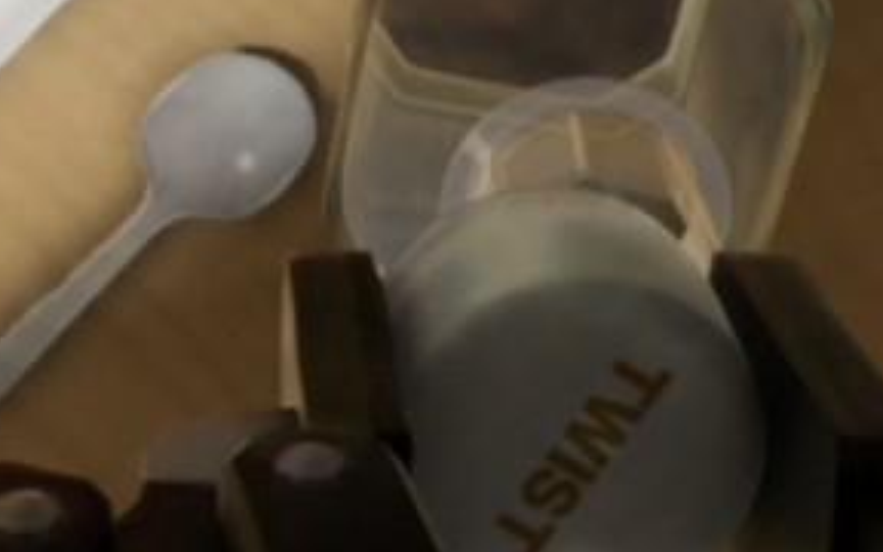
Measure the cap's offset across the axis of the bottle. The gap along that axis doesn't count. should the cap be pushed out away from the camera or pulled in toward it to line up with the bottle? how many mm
pushed out away from the camera, 6.3 mm

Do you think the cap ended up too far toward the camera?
Yes

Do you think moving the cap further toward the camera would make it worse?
Yes

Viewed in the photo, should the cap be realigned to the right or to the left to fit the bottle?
Right

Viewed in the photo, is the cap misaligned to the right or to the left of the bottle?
Left

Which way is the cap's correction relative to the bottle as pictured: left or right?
Right

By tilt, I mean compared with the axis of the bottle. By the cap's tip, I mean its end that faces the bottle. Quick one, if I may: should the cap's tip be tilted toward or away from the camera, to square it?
Toward

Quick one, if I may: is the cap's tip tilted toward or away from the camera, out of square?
Away

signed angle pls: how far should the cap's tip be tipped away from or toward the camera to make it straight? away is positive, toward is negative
-3.3°

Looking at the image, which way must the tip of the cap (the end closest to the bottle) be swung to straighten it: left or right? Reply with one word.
right
